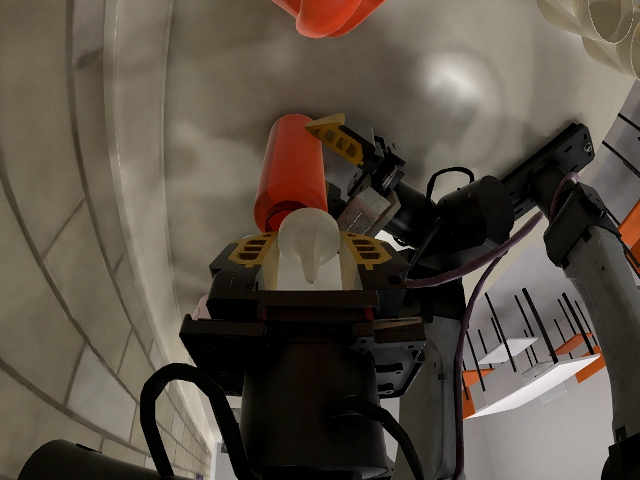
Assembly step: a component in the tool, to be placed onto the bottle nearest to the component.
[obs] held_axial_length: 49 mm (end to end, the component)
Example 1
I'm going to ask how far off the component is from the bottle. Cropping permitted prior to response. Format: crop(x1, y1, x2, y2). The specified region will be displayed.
crop(260, 190, 400, 330)
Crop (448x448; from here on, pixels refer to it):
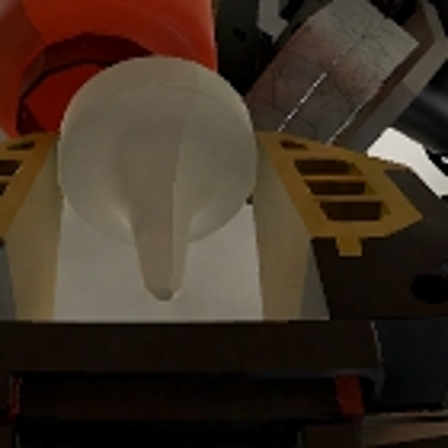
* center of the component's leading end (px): [156, 139]
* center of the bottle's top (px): [95, 122]
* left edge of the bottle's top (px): [15, 121]
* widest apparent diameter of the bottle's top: 160 px
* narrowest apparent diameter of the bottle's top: 119 px
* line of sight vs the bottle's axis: 42°
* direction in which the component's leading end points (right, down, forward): [-0.06, -0.55, 0.84]
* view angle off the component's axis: 32°
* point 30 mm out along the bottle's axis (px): [90, 227]
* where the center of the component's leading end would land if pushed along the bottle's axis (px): [156, 122]
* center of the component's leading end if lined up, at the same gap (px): [94, 139]
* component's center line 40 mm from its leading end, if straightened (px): [158, 290]
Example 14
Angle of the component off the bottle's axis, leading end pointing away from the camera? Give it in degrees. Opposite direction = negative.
11
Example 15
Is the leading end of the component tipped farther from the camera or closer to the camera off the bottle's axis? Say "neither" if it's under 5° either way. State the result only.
farther
